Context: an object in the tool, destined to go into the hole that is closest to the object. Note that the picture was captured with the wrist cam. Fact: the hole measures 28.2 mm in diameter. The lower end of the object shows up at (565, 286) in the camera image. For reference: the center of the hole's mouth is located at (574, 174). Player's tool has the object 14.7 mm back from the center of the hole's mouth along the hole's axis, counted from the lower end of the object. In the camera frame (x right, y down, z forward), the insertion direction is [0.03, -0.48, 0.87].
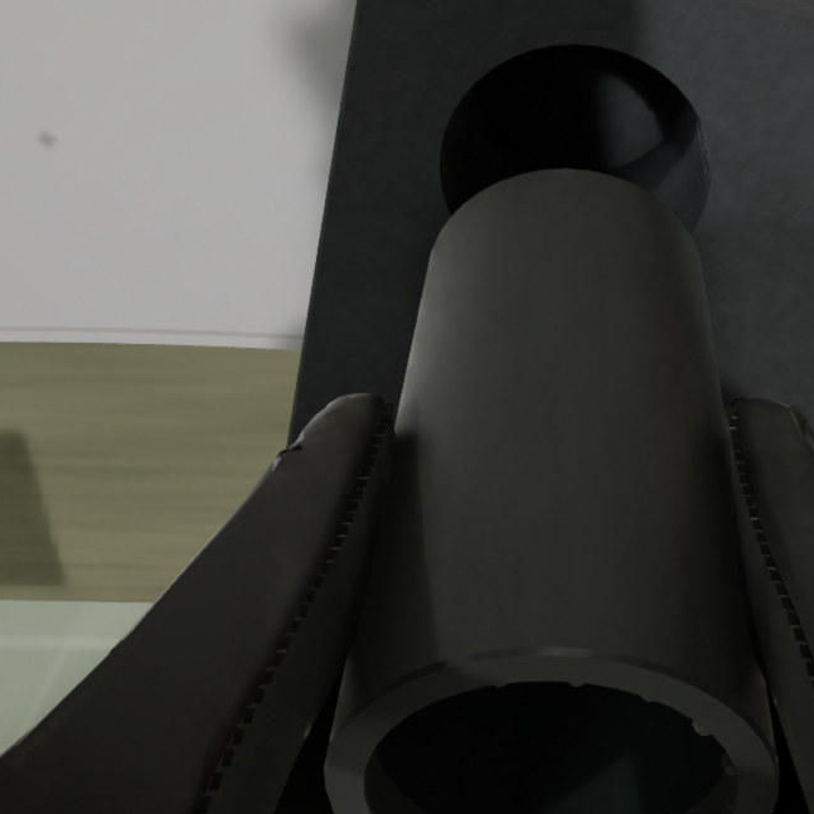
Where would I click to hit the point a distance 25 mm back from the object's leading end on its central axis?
(559, 477)

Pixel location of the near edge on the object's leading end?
(573, 166)

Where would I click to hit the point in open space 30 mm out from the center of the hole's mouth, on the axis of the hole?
(564, 335)

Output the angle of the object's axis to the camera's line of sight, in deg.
36

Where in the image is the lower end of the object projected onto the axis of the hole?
(570, 242)

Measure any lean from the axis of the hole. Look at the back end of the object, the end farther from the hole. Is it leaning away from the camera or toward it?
Away

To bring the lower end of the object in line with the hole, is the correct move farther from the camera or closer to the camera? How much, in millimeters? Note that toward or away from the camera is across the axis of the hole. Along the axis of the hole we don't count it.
5 mm closer

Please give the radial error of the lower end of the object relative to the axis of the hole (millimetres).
5
